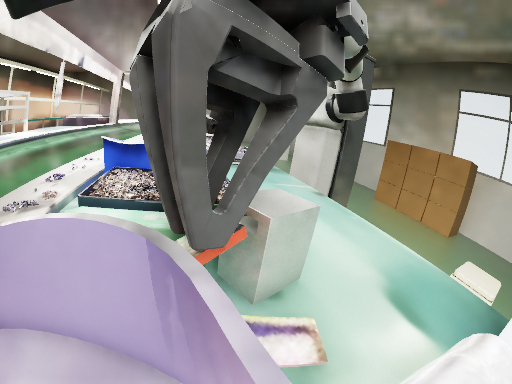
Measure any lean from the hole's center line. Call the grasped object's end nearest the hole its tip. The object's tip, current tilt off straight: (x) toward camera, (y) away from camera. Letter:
x
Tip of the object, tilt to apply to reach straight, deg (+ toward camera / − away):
-9°
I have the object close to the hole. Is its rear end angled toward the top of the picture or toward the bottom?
Bottom
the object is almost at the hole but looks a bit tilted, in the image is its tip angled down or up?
its tip is angled up.
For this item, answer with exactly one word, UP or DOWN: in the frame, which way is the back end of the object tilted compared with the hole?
DOWN
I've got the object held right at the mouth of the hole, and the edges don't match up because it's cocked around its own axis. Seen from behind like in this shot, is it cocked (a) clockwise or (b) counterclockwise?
b
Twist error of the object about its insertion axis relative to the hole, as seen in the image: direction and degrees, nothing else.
counterclockwise 10°
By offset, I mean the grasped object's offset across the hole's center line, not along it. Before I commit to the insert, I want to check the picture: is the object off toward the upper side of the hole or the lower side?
It's off toward the lower side in the picture.
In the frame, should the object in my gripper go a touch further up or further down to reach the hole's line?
up
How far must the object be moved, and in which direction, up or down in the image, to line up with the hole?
1.6 mm up
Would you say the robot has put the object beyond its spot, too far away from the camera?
Yes
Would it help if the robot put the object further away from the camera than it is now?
No
